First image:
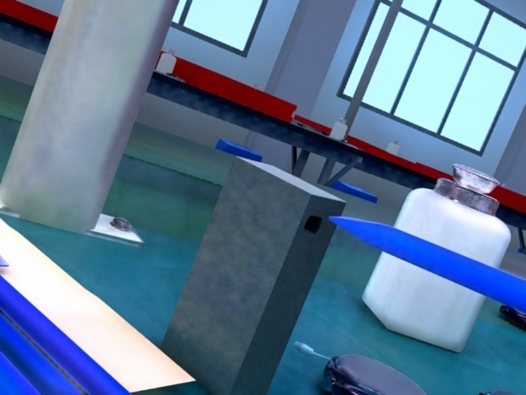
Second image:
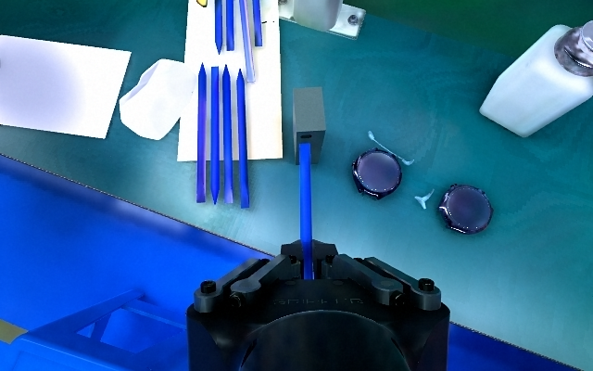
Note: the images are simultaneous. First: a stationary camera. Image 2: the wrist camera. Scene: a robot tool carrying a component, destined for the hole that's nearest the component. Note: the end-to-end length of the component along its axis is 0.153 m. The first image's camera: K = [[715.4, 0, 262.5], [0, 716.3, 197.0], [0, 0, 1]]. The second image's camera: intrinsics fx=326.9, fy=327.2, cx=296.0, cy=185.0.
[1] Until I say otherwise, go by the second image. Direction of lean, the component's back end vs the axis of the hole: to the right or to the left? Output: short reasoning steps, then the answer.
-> Leading end at (304, 143)
50 mm back along its center line: (305, 205)
If it were straight, that would be at (310, 207)
The difference has a component of 4.2 px to the left
At about 1.37 px/mm, that's 4.2 / 1.37 = 3.1 mm
Its back end leans asin(3.1 / 50) = 4° that way, so its leading end points to the right
=> left
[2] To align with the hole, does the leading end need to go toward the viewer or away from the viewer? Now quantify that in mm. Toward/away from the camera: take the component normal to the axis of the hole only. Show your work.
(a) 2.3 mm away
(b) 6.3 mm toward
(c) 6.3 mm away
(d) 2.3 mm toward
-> The second image: leading end at (304, 143), hole at (306, 136)
The first image: leading end at (335, 217), hole at (312, 224)
Let g be the gap along the axis, d the offset away from the second image's camera, and s the offset to the right in the second image
s ≈ -1.4 mm
In the second image it looks 5.2 mm out along the axis: 0.92 g + 0.4 d = 5.2
In the first image it looks -5.8 mm across the axis (down is positive): 0.97 d - 0.25 s = -5.8
Solving: g = 8.4 mm, d = -6.3 mm
=> c
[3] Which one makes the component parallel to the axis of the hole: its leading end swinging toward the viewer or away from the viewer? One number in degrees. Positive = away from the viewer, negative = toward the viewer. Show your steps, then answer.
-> If it were straight, the component would be seen about 68° from end-on
It's seen about 63° from end-on
Its back end leans 68 - 63 = 5° toward the viewer, so its leading end points away from the viewer
=> -5
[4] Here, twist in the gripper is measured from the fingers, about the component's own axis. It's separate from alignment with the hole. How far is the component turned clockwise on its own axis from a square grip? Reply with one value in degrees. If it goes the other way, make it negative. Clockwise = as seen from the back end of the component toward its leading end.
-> -8
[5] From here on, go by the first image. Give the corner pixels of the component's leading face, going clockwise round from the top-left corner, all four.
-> (328, 215), (343, 215), (342, 218), (327, 219)
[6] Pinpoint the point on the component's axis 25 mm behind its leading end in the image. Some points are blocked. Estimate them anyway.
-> (395, 242)
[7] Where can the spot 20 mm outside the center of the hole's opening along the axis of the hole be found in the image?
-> (358, 249)
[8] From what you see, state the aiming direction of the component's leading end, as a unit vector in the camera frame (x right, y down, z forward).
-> [-0.68, -0.30, 0.67]
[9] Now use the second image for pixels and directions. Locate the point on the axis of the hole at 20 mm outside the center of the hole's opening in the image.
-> (308, 160)
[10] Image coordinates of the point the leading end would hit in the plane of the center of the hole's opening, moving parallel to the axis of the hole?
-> (304, 133)
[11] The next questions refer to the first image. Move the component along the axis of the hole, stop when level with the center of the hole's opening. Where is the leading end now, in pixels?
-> (316, 207)
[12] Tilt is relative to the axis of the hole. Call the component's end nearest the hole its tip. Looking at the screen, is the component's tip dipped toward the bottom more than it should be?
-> Yes
